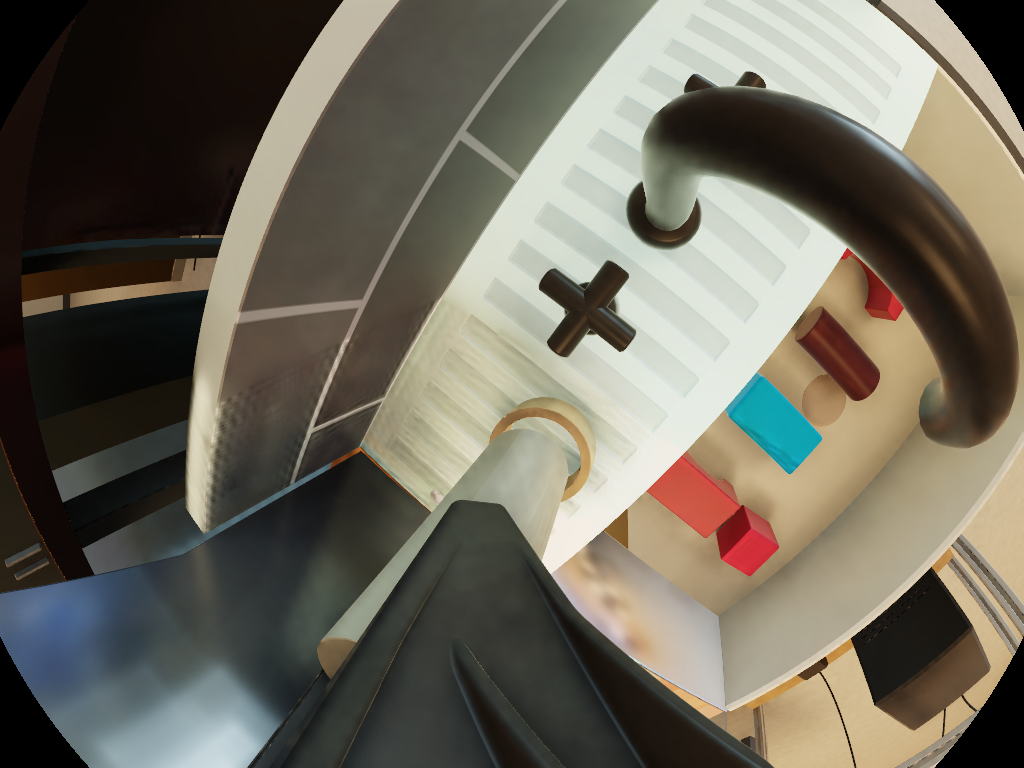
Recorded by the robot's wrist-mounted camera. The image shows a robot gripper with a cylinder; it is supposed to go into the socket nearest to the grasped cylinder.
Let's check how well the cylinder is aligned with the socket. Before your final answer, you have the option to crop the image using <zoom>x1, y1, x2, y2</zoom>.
<zoom>440, 350, 630, 540</zoom>
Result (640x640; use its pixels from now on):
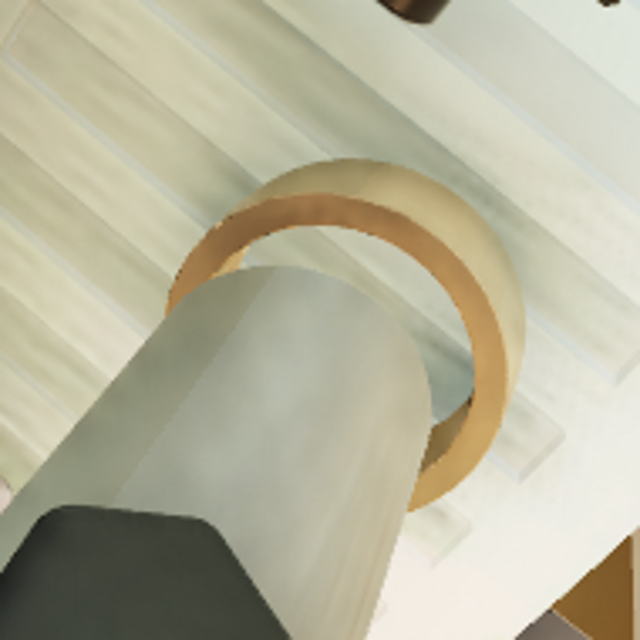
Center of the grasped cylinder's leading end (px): (286, 400)
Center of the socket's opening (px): (329, 365)
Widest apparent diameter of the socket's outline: 291 px
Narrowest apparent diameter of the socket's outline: 254 px
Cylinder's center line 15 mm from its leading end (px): (247, 473)
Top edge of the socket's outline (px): (332, 226)
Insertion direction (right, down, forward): [0.33, -0.22, 0.92]
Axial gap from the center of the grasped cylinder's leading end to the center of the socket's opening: 17.4 mm
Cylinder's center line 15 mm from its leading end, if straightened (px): (236, 469)
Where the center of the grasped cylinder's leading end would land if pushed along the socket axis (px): (333, 335)
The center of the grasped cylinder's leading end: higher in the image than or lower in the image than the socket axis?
Higher
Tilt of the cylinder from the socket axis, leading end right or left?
Left
